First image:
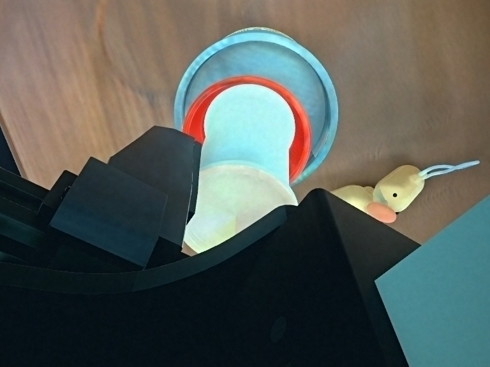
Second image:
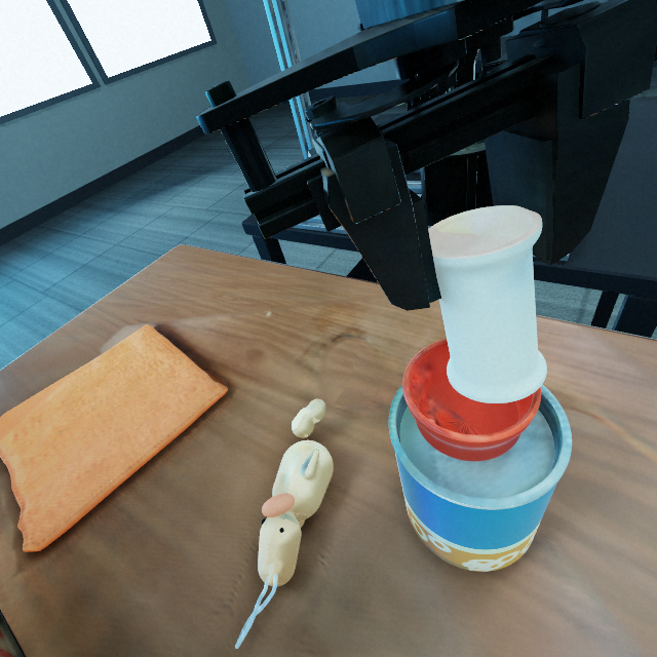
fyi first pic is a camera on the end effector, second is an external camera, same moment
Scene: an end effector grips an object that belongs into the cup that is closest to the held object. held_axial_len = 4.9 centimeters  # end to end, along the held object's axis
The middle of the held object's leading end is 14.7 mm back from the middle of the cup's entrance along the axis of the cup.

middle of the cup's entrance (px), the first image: (246, 142)
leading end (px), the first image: (249, 126)
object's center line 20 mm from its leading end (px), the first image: (245, 157)
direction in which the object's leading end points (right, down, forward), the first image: [0.07, -0.55, 0.83]
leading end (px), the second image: (494, 370)
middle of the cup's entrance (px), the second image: (467, 381)
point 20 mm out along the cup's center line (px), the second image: (469, 344)
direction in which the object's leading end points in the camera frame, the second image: [0.32, 0.79, 0.51]
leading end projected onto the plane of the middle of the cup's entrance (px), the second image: (491, 397)
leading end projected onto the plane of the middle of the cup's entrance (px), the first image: (250, 116)
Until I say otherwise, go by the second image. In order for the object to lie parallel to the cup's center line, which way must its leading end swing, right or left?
left
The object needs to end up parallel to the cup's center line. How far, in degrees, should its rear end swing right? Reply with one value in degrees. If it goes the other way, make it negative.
+9.2
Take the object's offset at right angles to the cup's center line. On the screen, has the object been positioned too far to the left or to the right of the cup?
It has been positioned too far to the right.
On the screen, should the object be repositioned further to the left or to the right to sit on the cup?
It should be repositioned further to the left.
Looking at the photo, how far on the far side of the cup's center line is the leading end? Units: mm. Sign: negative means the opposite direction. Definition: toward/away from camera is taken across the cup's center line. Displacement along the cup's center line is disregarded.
-5.6
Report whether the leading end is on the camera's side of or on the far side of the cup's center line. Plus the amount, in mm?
5.6 mm to the camera's side
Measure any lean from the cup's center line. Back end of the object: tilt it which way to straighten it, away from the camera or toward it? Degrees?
Toward the camera, 7.1°
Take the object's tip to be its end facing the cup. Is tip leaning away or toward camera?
toward
